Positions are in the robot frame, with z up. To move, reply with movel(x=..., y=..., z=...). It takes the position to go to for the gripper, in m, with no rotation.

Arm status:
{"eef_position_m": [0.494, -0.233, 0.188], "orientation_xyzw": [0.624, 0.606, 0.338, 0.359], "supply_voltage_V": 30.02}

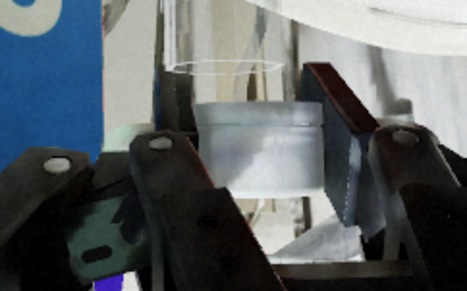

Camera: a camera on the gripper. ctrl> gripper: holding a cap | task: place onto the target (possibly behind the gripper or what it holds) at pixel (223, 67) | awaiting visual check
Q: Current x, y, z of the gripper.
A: [0.494, -0.233, 0.188]

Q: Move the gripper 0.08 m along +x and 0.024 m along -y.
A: movel(x=0.574, y=-0.257, z=0.188)
